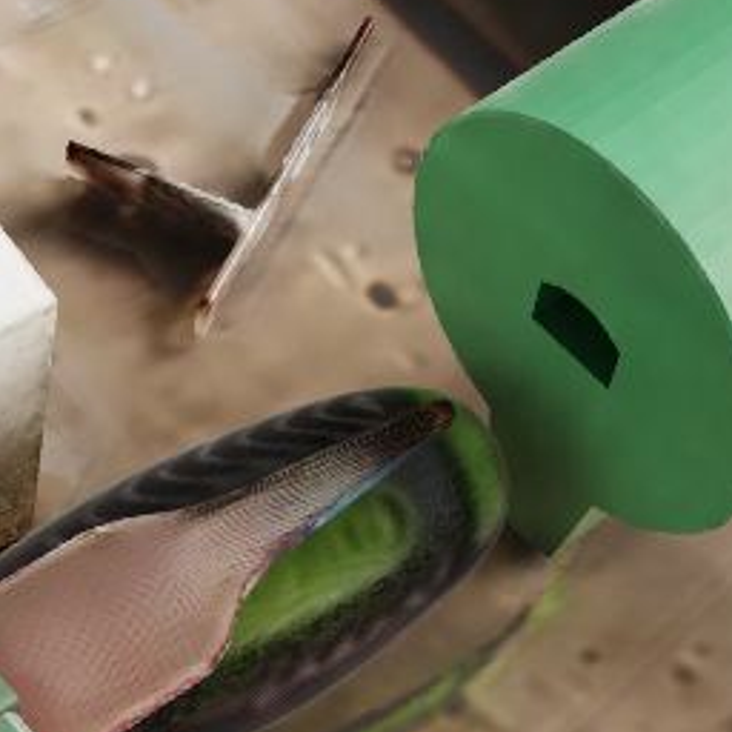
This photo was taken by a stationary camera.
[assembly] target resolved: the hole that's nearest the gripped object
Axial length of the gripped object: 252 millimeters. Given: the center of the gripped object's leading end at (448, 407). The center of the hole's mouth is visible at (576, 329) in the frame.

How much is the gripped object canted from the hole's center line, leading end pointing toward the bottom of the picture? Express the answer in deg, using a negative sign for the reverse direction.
+3

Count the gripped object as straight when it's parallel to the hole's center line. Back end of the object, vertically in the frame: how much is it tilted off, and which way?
3°, up

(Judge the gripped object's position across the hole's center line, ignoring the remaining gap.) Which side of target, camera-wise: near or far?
Far.

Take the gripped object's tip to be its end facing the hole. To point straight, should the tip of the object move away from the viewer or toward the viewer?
toward

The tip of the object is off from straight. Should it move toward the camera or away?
toward

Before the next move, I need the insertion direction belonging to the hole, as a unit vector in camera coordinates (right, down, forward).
[0.72, -0.49, 0.49]

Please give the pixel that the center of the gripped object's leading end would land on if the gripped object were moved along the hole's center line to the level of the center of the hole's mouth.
(556, 333)
